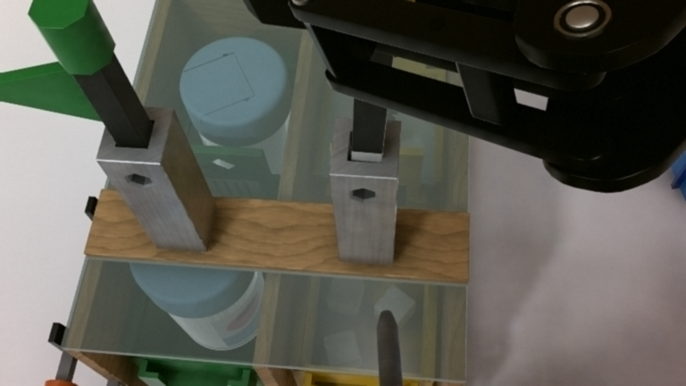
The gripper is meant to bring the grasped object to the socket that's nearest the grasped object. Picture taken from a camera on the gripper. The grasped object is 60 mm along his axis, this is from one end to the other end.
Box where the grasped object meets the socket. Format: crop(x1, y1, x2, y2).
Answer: crop(200, 26, 560, 386)
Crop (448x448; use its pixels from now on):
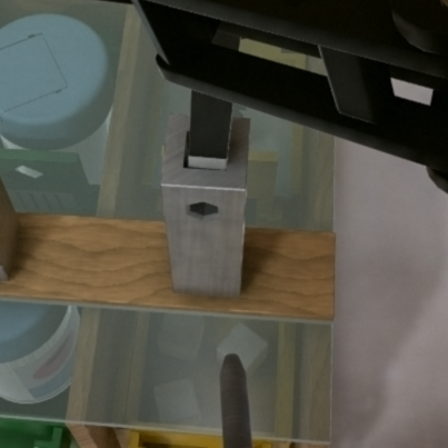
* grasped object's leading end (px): (231, 357)
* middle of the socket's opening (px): (203, 210)
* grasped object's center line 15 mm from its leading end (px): (235, 415)
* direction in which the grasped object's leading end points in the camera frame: [-0.01, -0.70, 0.71]
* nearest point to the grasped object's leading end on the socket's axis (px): (190, 357)
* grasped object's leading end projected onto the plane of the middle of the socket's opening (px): (241, 208)
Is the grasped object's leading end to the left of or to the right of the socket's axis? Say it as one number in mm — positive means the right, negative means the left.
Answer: +9.1
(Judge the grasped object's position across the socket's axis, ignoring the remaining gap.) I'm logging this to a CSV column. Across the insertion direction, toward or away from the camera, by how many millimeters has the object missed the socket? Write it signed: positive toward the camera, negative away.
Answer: 3.1
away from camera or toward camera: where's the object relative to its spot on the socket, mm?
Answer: toward camera, 3.1 mm
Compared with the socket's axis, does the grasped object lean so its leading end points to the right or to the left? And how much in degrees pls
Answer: 6° left
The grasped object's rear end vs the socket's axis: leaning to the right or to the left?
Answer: right
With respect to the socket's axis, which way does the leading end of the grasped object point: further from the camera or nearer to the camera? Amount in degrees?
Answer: 18° further
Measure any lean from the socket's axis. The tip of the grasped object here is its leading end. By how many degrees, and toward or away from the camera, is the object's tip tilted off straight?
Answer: 18 degrees, away from the camera.
